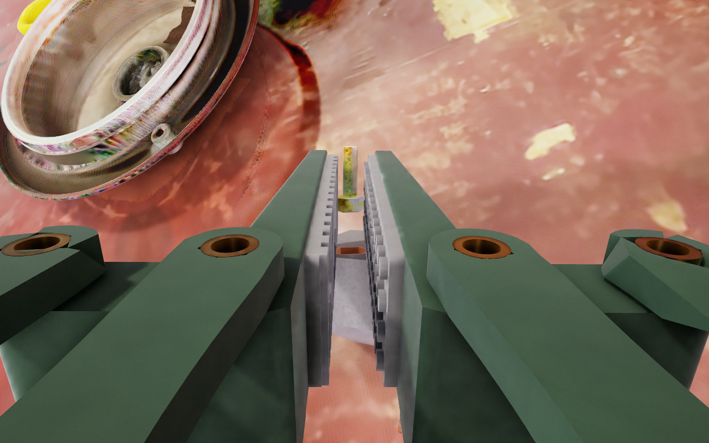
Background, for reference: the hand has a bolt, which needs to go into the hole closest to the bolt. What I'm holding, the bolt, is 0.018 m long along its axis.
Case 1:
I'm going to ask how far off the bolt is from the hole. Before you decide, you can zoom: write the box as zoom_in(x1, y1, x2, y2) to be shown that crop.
zoom_in(290, 120, 440, 270)
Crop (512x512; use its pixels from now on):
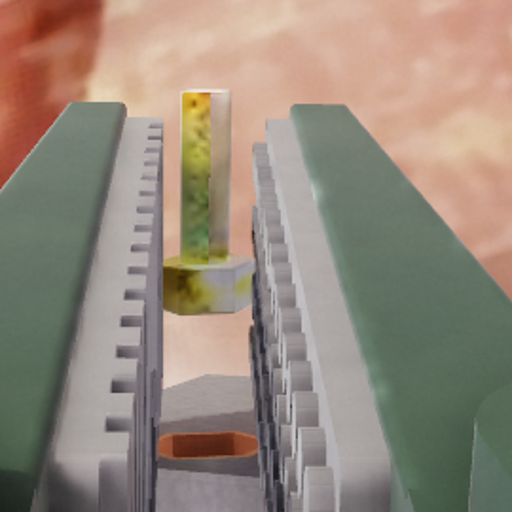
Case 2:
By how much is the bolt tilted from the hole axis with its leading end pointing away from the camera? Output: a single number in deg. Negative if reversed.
5
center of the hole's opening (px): [206, 444]
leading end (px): [204, 306]
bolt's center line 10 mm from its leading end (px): [200, 185]
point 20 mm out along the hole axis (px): [197, 204]
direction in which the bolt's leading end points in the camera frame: [0.03, 0.97, 0.24]
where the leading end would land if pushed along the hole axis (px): [210, 443]
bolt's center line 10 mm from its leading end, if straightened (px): [200, 184]
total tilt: 5°
